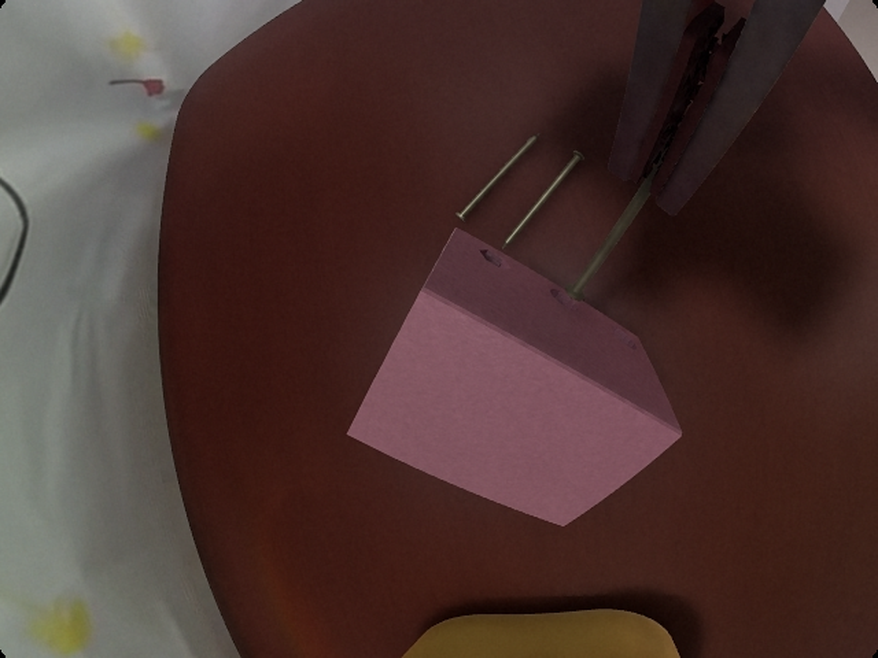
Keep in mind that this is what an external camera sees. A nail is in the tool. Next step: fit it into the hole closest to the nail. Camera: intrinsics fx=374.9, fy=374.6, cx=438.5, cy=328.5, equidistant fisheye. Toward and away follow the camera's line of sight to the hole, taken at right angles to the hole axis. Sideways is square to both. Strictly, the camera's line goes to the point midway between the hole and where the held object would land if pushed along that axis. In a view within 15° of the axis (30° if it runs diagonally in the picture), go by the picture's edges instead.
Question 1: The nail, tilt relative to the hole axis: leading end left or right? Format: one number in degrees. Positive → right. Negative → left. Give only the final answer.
0
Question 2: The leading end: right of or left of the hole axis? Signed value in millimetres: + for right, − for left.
0.9
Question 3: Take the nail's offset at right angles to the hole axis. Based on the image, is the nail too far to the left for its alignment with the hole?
No
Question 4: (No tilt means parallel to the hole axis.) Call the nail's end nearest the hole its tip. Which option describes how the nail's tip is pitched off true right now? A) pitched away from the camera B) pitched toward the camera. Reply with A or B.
A
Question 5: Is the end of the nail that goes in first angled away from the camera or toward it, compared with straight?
away
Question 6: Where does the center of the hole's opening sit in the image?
(564, 300)
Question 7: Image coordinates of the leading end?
(573, 293)
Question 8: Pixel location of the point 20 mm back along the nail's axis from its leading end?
(614, 236)
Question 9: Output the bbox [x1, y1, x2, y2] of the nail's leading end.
[564, 286, 582, 301]
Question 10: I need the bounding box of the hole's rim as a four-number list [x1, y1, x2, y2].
[550, 288, 578, 311]
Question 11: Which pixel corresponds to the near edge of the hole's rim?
(561, 304)
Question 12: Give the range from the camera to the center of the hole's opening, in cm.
10.7 cm
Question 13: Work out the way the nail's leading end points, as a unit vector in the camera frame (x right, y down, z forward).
[-0.34, 0.67, 0.66]
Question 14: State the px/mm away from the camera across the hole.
1.0
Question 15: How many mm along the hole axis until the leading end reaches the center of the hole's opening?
3.6 mm
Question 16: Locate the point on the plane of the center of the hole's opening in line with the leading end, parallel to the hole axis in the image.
(566, 303)
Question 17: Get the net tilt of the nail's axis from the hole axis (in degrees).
11
